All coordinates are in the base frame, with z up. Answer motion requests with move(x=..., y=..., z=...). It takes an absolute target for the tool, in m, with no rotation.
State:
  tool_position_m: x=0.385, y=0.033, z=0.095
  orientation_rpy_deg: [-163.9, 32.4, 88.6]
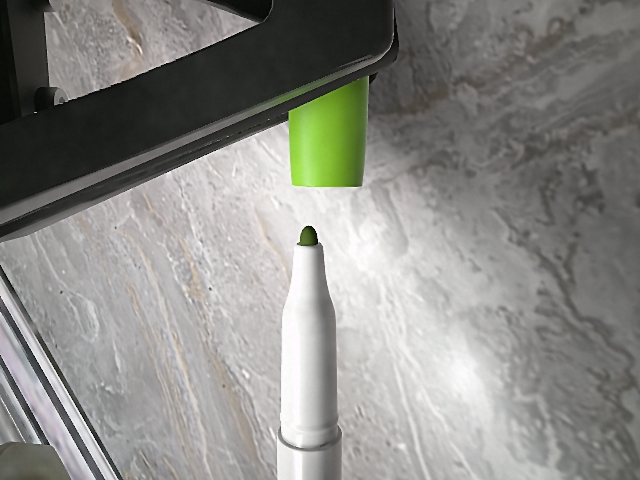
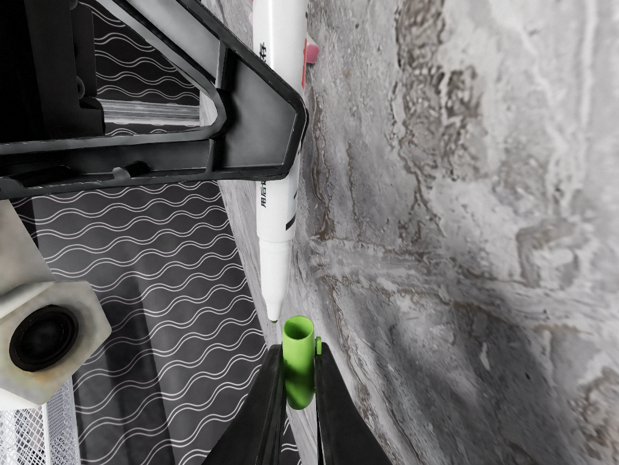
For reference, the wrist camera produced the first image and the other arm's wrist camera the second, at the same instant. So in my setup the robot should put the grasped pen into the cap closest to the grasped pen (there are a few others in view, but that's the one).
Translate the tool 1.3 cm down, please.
move(x=0.385, y=0.033, z=0.082)
